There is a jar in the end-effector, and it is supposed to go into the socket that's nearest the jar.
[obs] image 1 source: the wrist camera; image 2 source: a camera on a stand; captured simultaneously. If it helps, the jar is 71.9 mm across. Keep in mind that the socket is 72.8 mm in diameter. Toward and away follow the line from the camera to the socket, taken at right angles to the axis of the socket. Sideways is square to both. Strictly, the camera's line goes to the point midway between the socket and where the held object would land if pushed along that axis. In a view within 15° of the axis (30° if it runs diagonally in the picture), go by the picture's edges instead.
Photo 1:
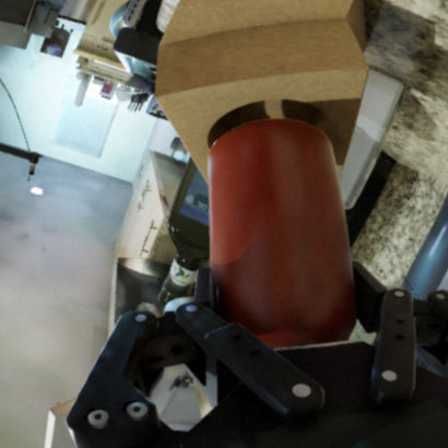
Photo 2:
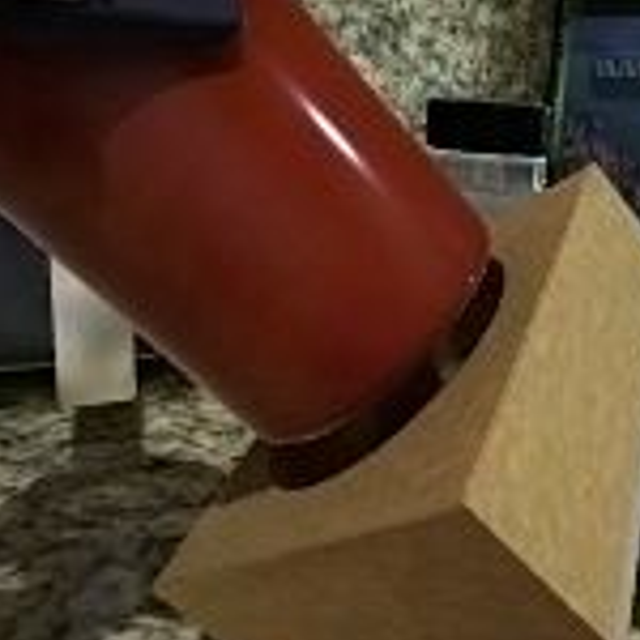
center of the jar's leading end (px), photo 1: [269, 152]
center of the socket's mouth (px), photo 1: [271, 139]
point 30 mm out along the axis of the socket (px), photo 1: [277, 186]
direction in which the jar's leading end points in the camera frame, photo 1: [-0.02, -0.96, 0.29]
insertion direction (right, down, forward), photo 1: [-0.03, -0.96, 0.28]
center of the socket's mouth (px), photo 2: [385, 362]
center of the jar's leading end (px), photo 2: [381, 331]
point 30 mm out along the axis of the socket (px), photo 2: [296, 272]
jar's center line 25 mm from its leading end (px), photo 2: [307, 256]
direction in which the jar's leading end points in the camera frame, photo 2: [0.61, 0.71, 0.34]
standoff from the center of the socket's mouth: 5.7 mm
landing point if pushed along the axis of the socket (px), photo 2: [396, 347]
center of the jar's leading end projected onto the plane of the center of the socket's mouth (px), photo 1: [268, 143]
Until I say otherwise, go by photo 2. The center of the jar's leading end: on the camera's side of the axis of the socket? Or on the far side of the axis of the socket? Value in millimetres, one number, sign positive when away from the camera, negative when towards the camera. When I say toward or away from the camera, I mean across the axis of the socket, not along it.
+1.7
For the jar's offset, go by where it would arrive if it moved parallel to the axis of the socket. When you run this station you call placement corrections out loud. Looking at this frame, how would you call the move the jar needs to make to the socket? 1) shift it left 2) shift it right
1
